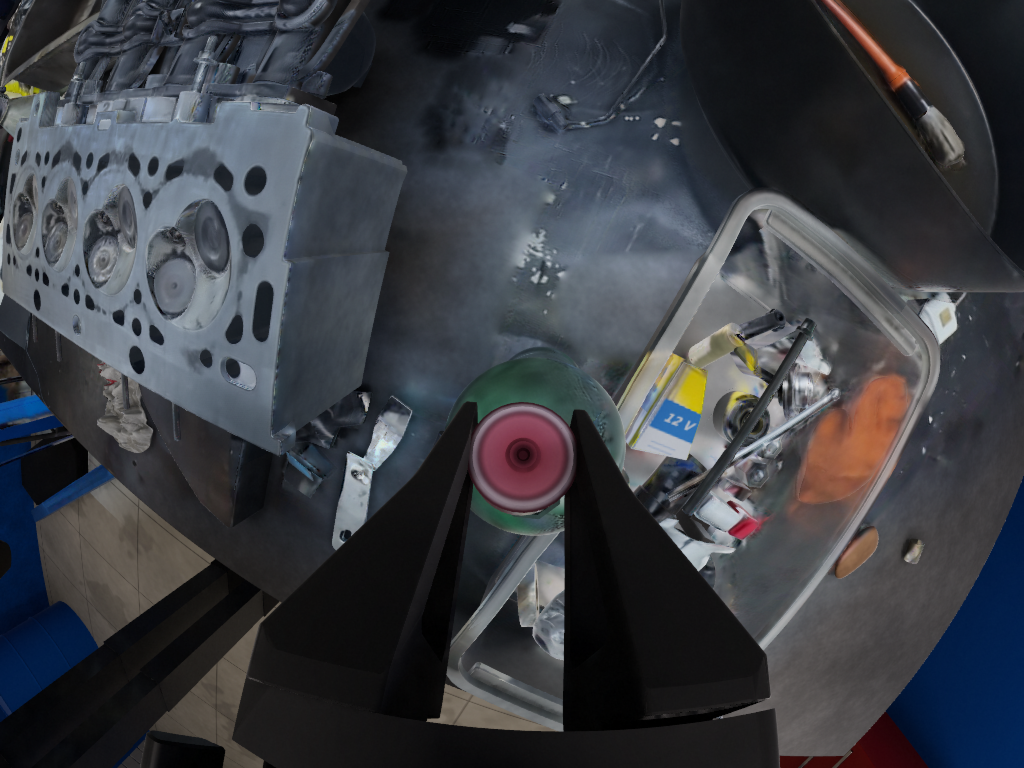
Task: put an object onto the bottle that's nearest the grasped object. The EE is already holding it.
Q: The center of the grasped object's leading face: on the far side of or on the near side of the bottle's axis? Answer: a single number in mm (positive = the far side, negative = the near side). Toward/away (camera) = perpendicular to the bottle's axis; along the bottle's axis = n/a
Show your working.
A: Leading end at (520, 467), bottle at (529, 489)
Gap along the axis ≈ 10.8 mm
Pushed straight on, it lands at (522, 456)
Its miss has a component of 31.1 px to the near side
Scale that way ≈ 3.24 px/mm
Offset = 31.1 / 3.24 = 9.6 mm
Answer: -9.6
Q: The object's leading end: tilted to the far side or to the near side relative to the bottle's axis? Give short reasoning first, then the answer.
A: Leading end at (520, 467)
20 mm back along its center line: (523, 455)
If it were straight, that would be at (515, 493)
The difference has a component of 36.7 px to the near side
At about 4.24 px/mm, that's 36.7 / 4.24 = 8.7 mm
Its back end leans asin(8.7 / 20) = 26° that way, so its leading end points to the far side
Answer: far side
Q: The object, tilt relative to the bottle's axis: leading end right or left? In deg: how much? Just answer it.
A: 1 degree left
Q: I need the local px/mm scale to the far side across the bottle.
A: 3.2
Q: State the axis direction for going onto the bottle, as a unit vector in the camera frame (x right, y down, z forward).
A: [0.08, -0.11, 0.99]
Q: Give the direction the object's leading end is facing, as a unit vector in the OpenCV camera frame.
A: [-0.01, 0.32, 0.95]
